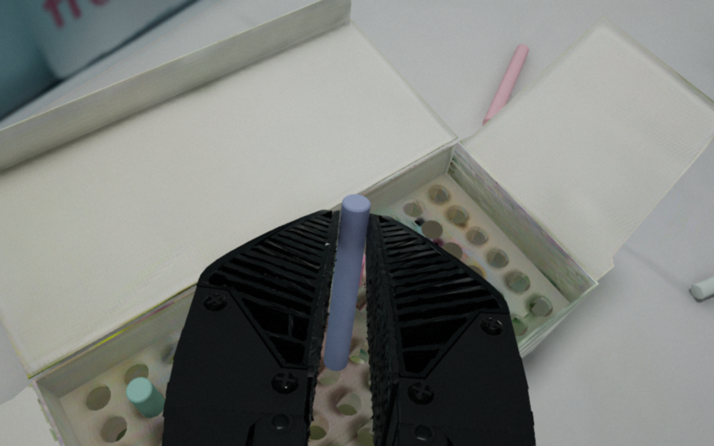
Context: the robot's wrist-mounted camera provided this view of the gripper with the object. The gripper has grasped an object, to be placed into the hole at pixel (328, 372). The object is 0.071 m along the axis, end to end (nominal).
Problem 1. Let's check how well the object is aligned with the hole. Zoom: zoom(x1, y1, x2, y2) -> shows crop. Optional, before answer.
zoom(270, 300, 390, 420)
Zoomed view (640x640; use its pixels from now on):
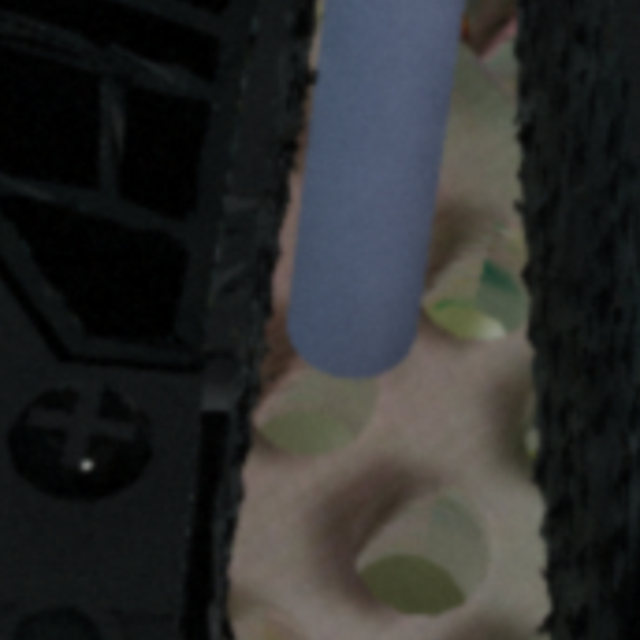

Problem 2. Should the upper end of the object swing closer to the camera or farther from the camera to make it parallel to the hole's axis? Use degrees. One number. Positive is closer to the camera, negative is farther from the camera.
19.3

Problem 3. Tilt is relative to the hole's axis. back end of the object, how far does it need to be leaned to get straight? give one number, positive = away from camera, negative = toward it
-19.3°
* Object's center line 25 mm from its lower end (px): [385, 71]
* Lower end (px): [351, 325]
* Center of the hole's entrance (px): [311, 388]

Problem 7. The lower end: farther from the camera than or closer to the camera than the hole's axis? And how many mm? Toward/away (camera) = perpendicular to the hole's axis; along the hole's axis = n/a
Farther, 4 mm

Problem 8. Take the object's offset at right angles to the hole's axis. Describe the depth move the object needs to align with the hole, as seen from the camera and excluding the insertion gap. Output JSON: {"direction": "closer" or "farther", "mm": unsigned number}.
{"direction": "closer", "mm": 4}
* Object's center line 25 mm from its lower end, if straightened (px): [370, 191]
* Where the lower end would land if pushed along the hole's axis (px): [350, 335]
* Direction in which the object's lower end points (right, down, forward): [-0.10, 0.77, 0.63]
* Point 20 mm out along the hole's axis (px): [323, 290]
